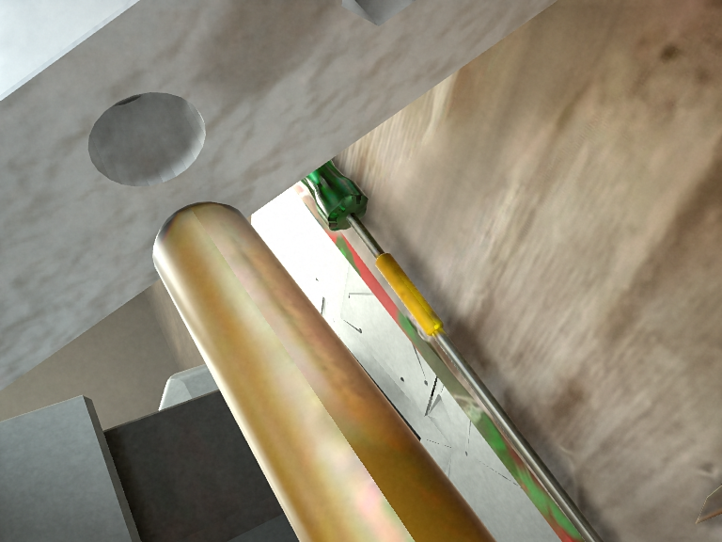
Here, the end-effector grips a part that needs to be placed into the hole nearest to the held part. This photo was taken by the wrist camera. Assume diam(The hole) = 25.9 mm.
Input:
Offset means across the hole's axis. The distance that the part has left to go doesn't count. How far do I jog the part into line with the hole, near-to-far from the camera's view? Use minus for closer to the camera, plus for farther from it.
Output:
-3.8 mm

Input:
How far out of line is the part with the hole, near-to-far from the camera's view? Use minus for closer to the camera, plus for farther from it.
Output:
+3.8 mm

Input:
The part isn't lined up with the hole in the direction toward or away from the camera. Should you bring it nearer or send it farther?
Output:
Nearer

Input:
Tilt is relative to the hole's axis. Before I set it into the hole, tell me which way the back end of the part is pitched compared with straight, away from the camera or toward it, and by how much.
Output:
Toward the camera by 8°

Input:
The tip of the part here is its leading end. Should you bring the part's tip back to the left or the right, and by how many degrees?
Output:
The right, 4°

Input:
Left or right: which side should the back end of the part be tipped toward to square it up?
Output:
Left
